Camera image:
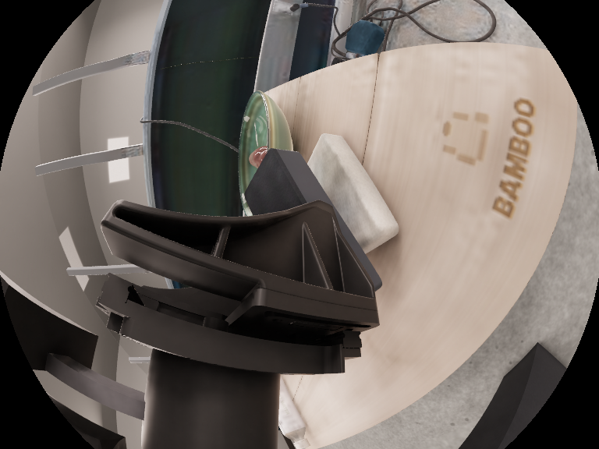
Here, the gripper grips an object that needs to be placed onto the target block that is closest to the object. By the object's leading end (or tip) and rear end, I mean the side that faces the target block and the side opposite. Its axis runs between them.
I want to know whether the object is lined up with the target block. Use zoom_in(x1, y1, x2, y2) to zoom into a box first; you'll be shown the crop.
zoom_in(210, 40, 570, 400)
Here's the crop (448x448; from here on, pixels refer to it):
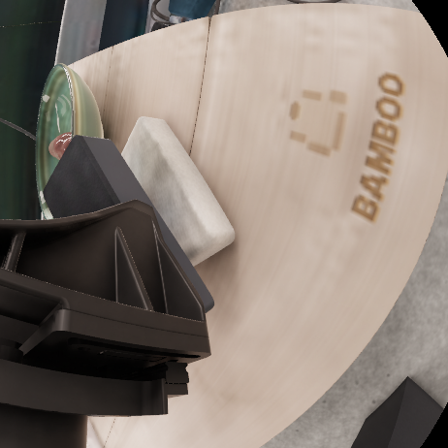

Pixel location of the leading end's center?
(129, 235)

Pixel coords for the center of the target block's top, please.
(147, 198)

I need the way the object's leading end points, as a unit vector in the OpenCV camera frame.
[0.75, -0.11, 0.65]

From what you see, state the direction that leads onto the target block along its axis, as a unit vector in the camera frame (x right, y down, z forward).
[0.90, -0.07, 0.42]

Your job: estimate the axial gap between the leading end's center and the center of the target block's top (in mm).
18.8 mm

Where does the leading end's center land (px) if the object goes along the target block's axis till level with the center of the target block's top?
(155, 233)

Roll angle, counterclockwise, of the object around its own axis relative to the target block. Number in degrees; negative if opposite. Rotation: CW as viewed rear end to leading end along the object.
0

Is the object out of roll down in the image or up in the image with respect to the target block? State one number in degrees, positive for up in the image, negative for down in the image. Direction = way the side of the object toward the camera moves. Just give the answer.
0

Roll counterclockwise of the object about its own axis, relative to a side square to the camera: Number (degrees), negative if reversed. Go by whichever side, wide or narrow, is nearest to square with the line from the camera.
27

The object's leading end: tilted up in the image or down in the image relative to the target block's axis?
Up

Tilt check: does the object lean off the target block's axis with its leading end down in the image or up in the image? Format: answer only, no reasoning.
Up

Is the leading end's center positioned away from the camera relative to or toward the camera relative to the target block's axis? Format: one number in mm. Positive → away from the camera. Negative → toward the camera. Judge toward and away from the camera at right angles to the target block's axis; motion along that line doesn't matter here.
-6.5

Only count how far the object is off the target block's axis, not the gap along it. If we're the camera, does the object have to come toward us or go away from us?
away from us

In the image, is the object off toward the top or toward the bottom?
Bottom

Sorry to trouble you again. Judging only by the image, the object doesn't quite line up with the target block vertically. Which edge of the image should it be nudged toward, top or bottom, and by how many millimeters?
Top, 22.7 mm

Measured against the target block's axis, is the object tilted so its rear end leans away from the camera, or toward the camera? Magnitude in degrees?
Toward, 16 deg

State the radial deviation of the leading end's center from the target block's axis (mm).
23.6 mm
